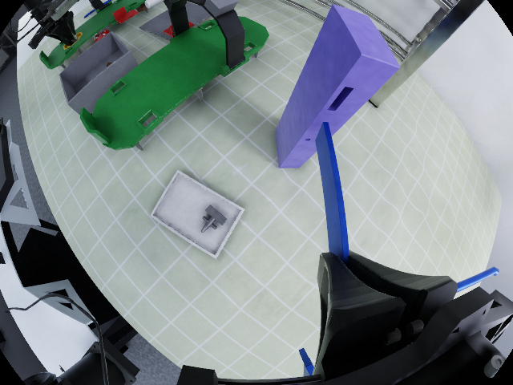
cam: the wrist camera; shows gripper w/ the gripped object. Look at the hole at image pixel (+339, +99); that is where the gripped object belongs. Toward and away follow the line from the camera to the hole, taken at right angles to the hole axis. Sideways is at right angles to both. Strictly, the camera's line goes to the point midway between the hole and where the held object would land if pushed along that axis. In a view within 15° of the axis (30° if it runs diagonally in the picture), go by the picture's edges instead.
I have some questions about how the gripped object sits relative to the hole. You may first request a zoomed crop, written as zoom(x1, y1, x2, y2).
zoom(180, 20, 440, 280)
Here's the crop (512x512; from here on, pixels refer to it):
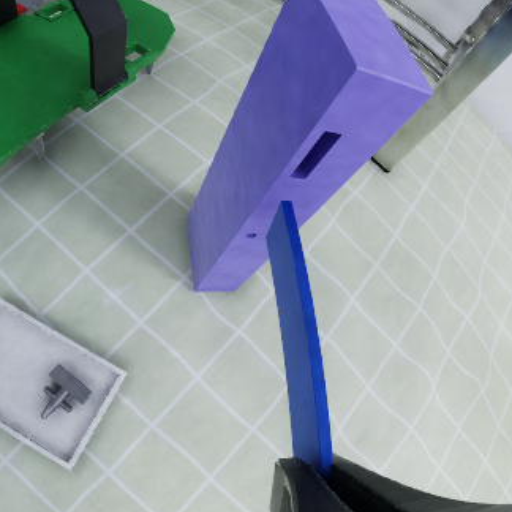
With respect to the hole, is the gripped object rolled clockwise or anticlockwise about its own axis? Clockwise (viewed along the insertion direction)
anticlockwise
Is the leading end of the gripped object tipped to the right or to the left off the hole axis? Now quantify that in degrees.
1.3 degrees left
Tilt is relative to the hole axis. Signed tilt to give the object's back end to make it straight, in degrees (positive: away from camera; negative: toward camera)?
+7.4°
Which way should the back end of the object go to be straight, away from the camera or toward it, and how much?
Away from the camera, 7.4 degrees.
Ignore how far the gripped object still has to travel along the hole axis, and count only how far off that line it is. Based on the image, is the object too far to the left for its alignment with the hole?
Yes
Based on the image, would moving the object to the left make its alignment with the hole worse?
Yes
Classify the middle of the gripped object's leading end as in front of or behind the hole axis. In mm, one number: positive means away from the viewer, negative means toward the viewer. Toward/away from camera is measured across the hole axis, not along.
23.6
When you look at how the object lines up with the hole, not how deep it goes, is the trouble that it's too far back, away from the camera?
Yes
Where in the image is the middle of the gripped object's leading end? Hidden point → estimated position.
[277, 219]
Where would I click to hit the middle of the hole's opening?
[314, 156]
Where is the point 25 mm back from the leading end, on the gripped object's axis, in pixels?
[289, 281]
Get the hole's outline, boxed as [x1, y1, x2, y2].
[289, 131, 342, 179]
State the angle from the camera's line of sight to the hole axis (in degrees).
57.0
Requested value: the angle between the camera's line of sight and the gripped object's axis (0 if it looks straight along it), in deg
57.0
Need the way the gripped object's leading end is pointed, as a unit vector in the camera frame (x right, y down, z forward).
[-0.03, -0.95, 0.31]
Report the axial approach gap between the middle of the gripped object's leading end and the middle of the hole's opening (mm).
8.3
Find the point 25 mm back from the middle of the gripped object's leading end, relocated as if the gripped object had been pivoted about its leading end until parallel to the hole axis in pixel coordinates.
[289, 284]
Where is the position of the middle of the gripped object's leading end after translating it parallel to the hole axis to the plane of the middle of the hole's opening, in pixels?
[273, 200]
